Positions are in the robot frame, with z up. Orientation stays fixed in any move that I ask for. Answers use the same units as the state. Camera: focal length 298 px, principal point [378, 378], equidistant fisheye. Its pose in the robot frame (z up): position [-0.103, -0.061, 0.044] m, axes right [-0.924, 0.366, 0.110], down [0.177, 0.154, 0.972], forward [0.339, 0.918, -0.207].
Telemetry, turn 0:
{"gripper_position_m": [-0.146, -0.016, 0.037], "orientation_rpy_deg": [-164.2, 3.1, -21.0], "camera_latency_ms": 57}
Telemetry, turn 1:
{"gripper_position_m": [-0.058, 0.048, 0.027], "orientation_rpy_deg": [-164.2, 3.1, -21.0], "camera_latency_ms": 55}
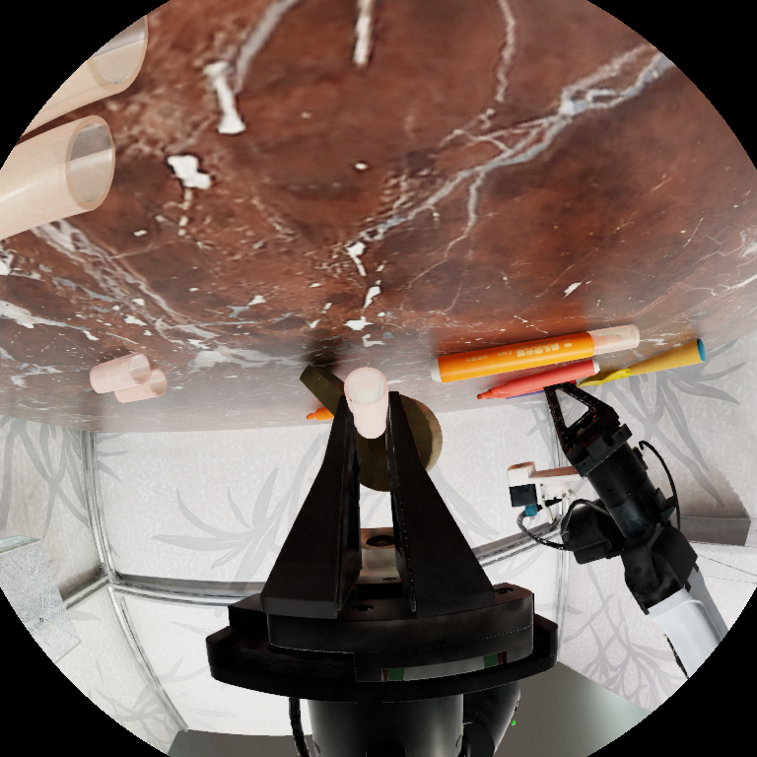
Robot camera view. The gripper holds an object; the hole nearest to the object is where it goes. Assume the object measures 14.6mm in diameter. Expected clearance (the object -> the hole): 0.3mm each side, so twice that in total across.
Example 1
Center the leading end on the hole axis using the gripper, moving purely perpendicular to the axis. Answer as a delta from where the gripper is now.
[-0.001, 0.000, 0.009]
